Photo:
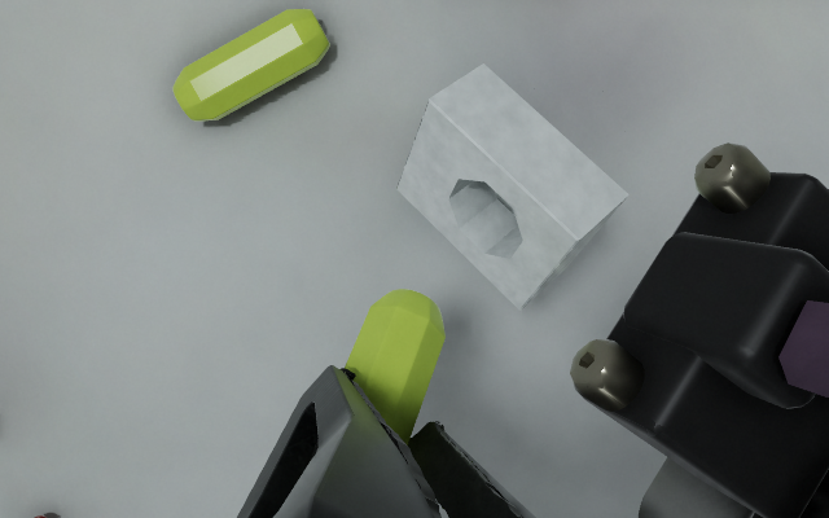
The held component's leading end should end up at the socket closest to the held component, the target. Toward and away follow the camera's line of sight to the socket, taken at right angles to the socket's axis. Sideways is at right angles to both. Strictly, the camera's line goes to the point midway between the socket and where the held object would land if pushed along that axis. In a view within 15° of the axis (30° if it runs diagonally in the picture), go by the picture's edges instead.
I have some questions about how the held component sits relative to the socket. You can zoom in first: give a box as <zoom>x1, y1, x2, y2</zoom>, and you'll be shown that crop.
<zoom>170, 140, 540, 510</zoom>
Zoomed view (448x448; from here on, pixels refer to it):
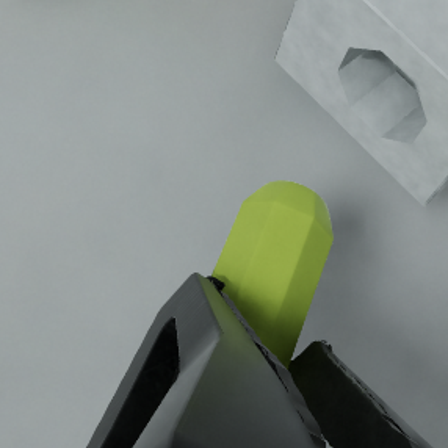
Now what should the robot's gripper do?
Tilt the held component's rear end 25 degrees up in the image and 5 degrees farther from the camera, pivoting on its leading end. Shift the held component 5.3 mm up in the image. Then guide it straight in.
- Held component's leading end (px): x=295, y=198
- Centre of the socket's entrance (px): x=380, y=96
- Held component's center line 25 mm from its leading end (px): x=251, y=311
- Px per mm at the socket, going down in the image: 4.7
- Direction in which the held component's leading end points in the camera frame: [0.32, -0.79, 0.52]
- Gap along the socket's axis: 32.1 mm
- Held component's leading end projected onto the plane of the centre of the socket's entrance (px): x=399, y=112
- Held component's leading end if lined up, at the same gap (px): x=276, y=179
